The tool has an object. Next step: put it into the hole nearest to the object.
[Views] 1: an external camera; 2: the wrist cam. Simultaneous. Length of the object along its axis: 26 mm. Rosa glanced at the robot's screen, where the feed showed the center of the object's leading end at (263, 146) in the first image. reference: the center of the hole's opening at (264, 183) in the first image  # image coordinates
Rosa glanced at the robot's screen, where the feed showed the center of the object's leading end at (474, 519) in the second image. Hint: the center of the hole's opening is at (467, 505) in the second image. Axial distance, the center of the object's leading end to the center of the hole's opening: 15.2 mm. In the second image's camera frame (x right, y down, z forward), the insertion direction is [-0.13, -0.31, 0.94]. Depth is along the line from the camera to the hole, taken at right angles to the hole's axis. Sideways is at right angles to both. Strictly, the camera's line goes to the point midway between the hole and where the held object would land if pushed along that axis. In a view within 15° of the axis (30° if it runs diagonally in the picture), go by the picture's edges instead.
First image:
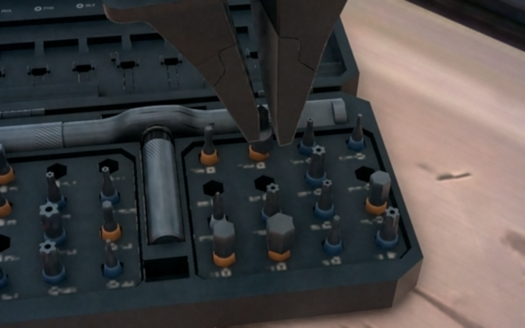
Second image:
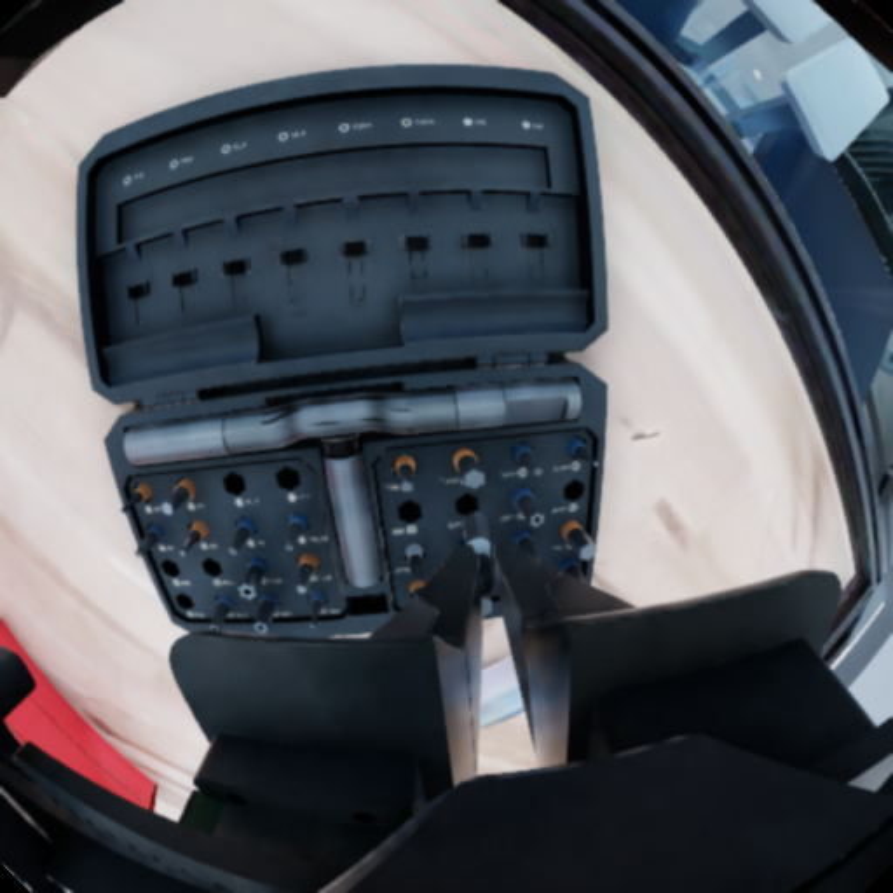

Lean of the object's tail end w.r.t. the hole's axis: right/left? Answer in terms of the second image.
Left
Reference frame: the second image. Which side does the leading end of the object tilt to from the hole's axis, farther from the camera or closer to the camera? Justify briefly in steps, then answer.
Leading end at (474, 519)
20 mm back along its center line: (483, 576)
If it were straight, that would be at (490, 559)
The difference has a component of 15.2 px farther from the camera
At about 3.3 px/mm, that's 15.2 / 3.3 = 4.6 mm
Its tail end leans asin(4.6 / 20) = 13° that way, so its leading end points closer to the camera
Answer: Closer
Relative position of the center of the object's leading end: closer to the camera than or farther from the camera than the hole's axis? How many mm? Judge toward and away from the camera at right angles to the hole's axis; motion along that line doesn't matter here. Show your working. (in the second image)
The second image: leading end at (474, 519), hole at (467, 505)
The first image: leading end at (263, 146), hole at (264, 183)
Let g be the gap along the axis, d the offset away from the second image's camera, and s the offset to the right in the second image
s ≈ 0.4 mm
In the second image it looks 4.4 mm out along the axis: 0.48 g + 0.88 d = 4.4
In the first image it looks 12.4 mm out along the axis: 0.67 g - 0.66 d + 0.34 s = 12.4
Solving: g = 15.1 mm, d = -3.2 mm
Answer: 3.2 mm closer
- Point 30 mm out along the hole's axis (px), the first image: (267, 120)
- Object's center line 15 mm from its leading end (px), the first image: (261, 124)
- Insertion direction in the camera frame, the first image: [-0.02, 0.69, 0.72]
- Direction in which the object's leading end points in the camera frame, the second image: [-0.06, -0.56, 0.82]
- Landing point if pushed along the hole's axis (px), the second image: (465, 496)
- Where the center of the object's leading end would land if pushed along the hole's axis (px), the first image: (261, 177)
